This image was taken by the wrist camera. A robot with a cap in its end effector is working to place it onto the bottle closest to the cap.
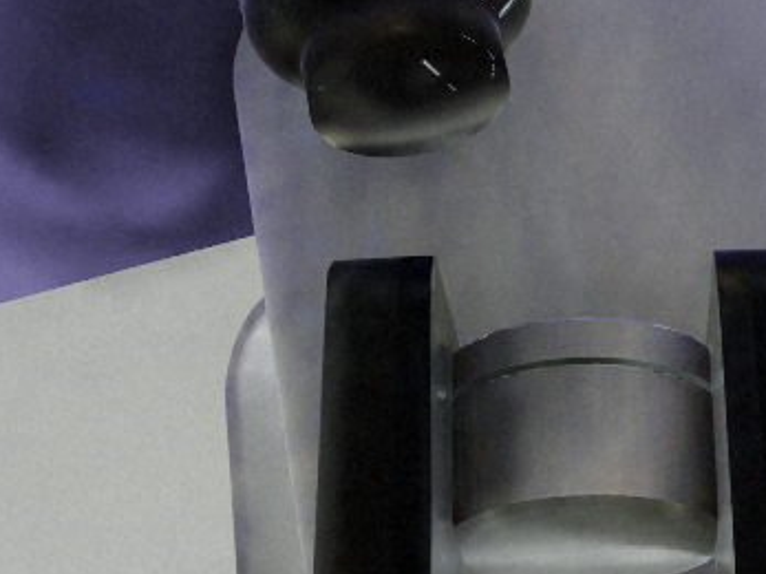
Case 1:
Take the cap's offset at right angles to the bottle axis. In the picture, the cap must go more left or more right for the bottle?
More left
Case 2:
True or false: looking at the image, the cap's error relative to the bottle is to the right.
True
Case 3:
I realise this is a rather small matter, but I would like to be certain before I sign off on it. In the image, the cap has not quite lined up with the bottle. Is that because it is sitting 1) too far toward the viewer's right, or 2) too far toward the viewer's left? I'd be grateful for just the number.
1
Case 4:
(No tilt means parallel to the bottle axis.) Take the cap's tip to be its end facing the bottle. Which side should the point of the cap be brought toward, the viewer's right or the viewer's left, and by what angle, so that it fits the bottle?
The viewer's left, 10°
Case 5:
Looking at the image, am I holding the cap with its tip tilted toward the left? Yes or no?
No
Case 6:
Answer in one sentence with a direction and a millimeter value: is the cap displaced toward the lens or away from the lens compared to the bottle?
It is displaced 5.0 mm away from the lens.
